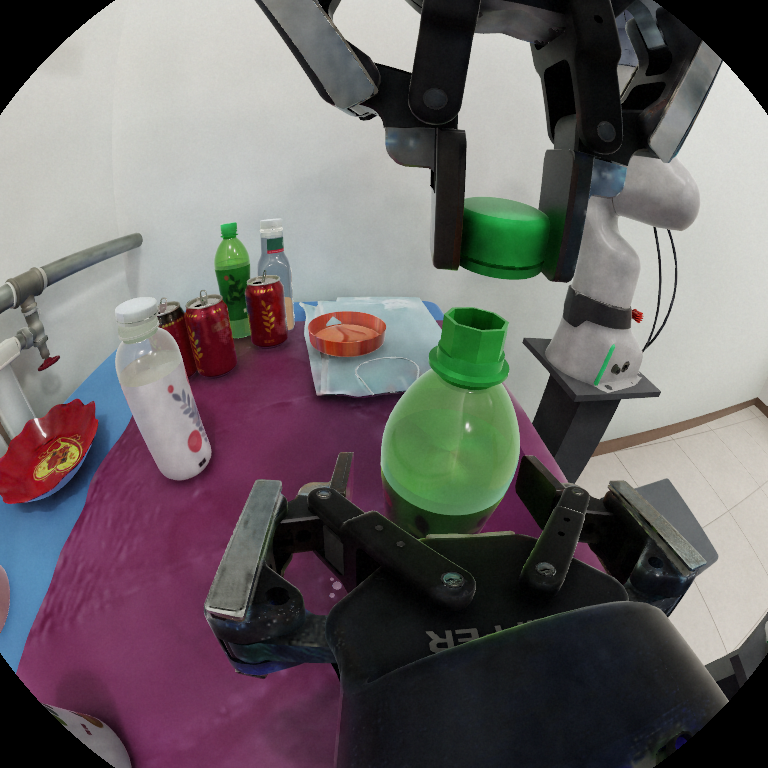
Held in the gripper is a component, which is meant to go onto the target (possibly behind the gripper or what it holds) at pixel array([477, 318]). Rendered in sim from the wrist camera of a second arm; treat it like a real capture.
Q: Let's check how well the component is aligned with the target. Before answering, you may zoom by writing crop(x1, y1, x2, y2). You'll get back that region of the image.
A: crop(390, 170, 620, 400)
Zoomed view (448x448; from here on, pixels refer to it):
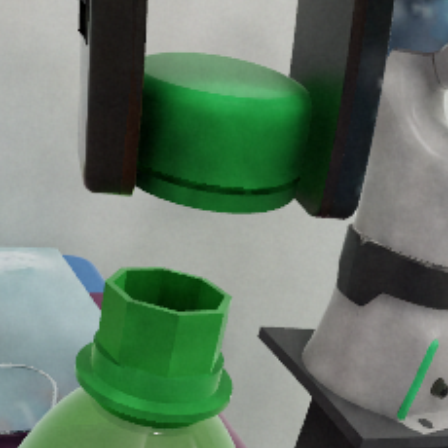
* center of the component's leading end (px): (207,169)
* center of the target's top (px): (169,288)
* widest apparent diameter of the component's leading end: 185 px
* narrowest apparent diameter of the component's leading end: 72 px
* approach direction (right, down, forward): [-0.04, 0.83, 0.55]
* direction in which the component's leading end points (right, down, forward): [0.06, 0.68, 0.73]
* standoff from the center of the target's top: 24.7 mm
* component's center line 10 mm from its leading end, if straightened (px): (215,109)
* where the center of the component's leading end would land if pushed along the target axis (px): (183,309)

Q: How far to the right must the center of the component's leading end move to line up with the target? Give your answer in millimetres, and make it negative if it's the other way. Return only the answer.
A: -3.1

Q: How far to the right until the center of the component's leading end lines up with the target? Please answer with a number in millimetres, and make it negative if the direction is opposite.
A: -3.1

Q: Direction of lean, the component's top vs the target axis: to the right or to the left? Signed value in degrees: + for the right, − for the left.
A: -1

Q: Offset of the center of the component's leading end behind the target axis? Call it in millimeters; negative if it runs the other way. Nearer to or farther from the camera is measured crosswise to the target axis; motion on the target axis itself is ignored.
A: -9.1

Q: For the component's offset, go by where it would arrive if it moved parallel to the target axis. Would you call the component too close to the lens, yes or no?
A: Yes

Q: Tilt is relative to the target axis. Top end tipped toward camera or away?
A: toward

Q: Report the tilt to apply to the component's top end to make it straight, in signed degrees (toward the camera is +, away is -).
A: -14°
